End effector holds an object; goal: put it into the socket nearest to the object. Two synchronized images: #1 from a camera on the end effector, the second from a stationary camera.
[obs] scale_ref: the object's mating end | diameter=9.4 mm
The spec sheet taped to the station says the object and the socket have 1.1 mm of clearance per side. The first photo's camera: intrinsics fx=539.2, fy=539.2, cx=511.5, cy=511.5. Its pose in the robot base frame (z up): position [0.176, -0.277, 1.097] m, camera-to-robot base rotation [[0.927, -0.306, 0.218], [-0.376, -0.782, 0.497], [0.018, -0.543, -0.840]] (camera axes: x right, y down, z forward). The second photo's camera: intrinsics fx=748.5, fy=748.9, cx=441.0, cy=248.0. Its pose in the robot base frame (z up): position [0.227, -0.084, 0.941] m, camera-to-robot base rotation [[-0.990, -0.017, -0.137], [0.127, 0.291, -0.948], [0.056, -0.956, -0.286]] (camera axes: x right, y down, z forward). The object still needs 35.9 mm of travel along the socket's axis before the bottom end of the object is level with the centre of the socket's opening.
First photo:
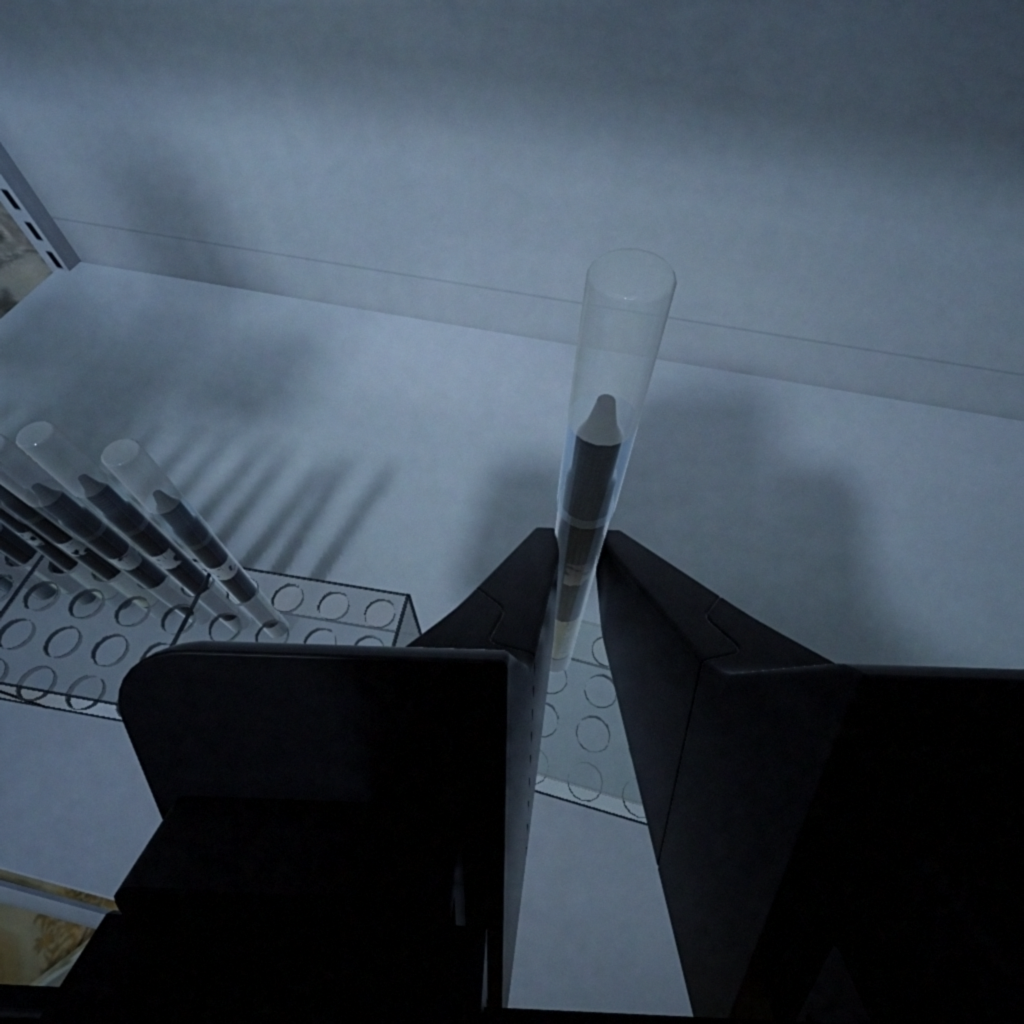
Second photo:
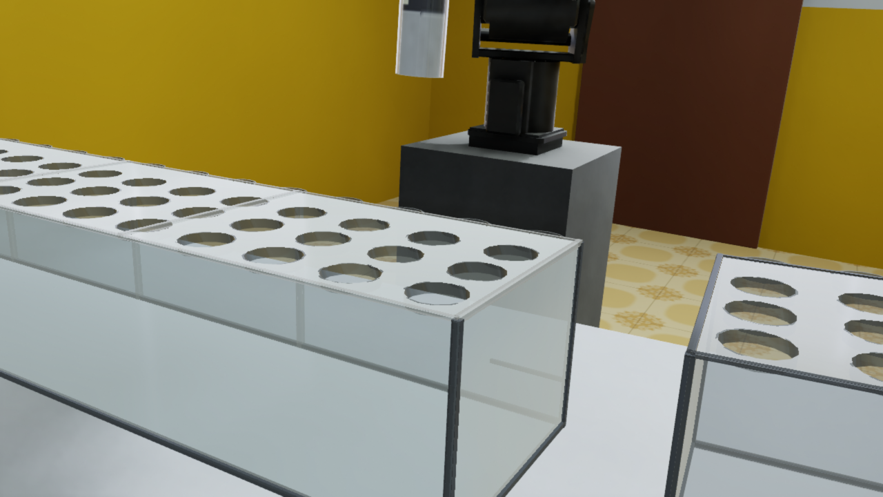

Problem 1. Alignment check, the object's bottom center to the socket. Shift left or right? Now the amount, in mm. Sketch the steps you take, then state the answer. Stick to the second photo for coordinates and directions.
Bottom at (419, 75), socket at (395, 254)
Gap along the axis ≈ 35.9 mm
Pushed straight in, it lands at (411, 249)
Its miss has a component of 15.2 px right
Scale that way ≈ 4.82 px/mm
Offset = 15.2 / 4.82 = 3.2 mm
Answer: 3.2 mm left

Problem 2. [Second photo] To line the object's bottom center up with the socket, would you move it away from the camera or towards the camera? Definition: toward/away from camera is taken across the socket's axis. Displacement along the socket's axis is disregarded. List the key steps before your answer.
The second photo: bottom at (419, 75), socket at (395, 254)
The first photo: bottom at (554, 659), socket at (551, 677)
Let g be the gap along the axis, d the offset away from the second photo's camera, and s the offset to the right in the second photo
s ≈ 3.2 mm
In the second photo it looks 35.4 mm out along the axis: 0.95 g + 0.3 d = 35.4
In the first photo it looks 5.5 mm out along the axis: 0.29 g - 0.79 d - 0.54 s = 5.5
Solving: g = 36.0 mm, d = 4.1 mm
Answer: towards
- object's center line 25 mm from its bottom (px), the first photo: (560, 629)
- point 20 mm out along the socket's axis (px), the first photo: (555, 660)
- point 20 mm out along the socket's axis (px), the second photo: (399, 157)
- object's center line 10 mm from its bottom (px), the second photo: (422, 22)
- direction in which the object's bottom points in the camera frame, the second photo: [-0.08, 0.95, 0.30]
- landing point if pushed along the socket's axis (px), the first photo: (546, 689)
